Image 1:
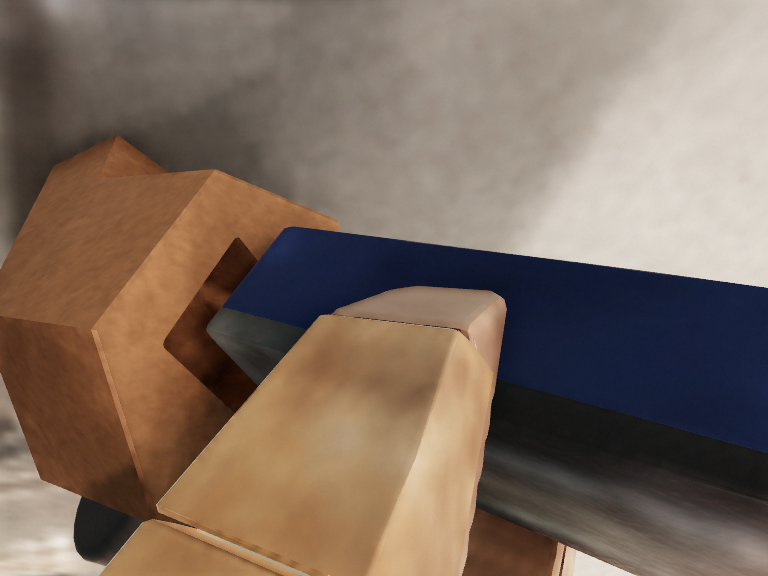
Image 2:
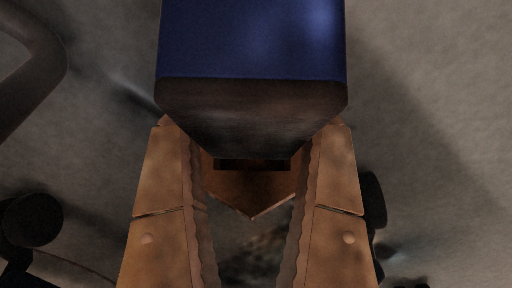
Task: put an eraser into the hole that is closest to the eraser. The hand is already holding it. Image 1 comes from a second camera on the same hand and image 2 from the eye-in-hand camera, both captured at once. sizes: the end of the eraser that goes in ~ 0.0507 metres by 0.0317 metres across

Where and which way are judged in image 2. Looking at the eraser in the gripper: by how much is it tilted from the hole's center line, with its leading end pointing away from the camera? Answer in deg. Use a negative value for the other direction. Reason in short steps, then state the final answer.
Leading end at [251, 135]
50 mm back along its center line: [251, 115]
If it were straight, that would be at [251, 103]
The difference has a component of 11.7 px nearer to the camera
At about 1.85 px/mm, that's 11.7 / 1.85 = 6.3 mm
Its rear end leans asin(6.3 / 50) = 7° that way, so its leading end points further from the camera
Answer: 7
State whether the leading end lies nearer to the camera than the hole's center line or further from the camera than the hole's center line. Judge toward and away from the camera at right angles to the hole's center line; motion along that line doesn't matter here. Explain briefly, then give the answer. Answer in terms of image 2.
Image 2: leading end at [251, 135], hole at [252, 146]
Image 1: leading end at [293, 336], hole at [260, 351]
Let g be the gap along the axis, d the offset away from image 2's camera, and s the offset to the right in image 2
s ≈ -0.3 mm
In image 2 it looks 7.4 mm out along the axis: 0.28 g + 0.96 d = 7.4
In image 1 it looks 7.4 mm out along the axis: 0.71 g + 0.33 d + 0.62 s = 7.4
Solving: g = 8.2 mm, d = 5.3 mm
Answer: further
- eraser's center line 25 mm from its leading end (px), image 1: [367, 358]
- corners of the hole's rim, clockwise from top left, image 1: [237, 235], [334, 356], [282, 456], [160, 344]
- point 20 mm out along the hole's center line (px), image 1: [320, 360]
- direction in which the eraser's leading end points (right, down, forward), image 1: [-0.77, -0.15, 0.62]
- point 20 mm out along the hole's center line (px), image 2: [252, 137]
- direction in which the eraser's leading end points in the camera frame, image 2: [-0.02, 0.17, 0.99]
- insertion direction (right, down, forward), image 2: [-0.01, 0.29, 0.96]
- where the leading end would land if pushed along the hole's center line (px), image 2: [251, 139]
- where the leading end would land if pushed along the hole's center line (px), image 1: [269, 334]
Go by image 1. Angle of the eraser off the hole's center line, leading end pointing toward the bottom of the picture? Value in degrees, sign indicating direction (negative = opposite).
-7
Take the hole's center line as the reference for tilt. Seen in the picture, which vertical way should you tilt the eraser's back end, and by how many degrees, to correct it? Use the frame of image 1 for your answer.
Up, 7°
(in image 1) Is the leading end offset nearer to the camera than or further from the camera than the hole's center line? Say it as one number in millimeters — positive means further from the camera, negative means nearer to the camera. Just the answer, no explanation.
2.3
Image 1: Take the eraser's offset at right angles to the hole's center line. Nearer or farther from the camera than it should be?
farther
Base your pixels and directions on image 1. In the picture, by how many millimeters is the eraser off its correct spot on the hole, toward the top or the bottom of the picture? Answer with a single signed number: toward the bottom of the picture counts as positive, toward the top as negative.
-4.8 mm
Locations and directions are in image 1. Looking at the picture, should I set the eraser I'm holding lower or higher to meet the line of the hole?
lower
